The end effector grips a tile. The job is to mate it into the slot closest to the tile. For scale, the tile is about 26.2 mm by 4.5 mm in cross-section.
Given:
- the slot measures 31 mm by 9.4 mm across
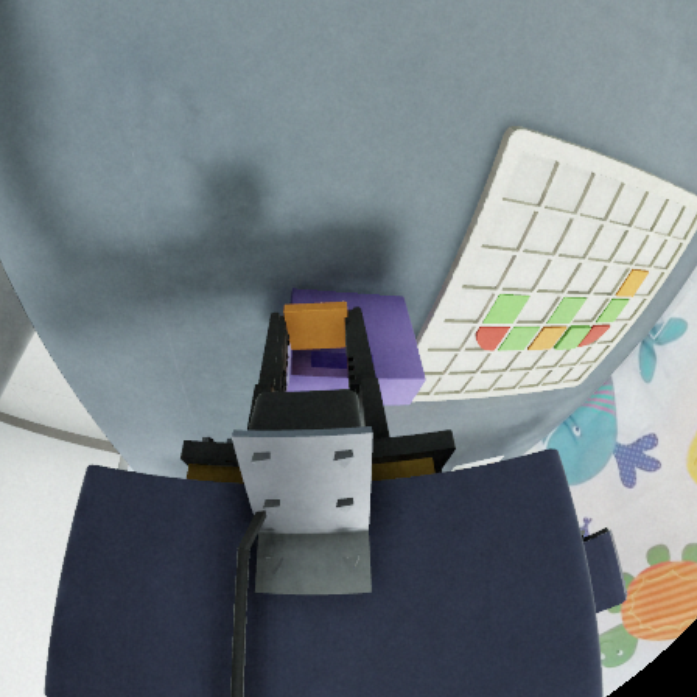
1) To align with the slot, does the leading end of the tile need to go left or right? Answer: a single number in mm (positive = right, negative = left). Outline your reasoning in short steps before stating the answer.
Leading end at [319, 345], slot at [343, 360]
Gap along the axis ≈ 8.5 mm
Pushed straight in, it lands at [316, 356]
Its miss has a component of 26.6 px left
Scale that way ≈ 2.09 px/mm
Offset = 26.6 / 2.09 = 12.7 mm
So: +12.7
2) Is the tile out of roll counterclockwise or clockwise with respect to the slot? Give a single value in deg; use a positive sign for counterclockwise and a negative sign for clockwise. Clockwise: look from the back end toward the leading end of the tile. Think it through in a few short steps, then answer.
Across its leading end, its midline runs from [291, 346] to [347, 343]
Matched to the slot, that would run from [291, 347] to [347, 343]
So it's rolled about 2° clockwise
So: -2
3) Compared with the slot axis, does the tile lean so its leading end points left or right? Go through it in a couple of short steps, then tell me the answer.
Leading end at [319, 345]
20 mm back along its center line: [316, 316]
If it were straight, that would be at [326, 316]
The difference has a component of 9.6 px left
At about 2.36 px/mm, that's 9.6 / 2.36 = 4.1 mm
Its back end leans asin(4.1 / 20) = 12° that way, so its leading end points right
So: right
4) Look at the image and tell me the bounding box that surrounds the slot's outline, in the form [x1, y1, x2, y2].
[310, 351, 375, 369]
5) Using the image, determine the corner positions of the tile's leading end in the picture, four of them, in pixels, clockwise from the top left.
[291, 342], [347, 340], [348, 347], [290, 350]
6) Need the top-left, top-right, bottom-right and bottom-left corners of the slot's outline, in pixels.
[310, 351], [372, 354], [375, 369], [311, 367]
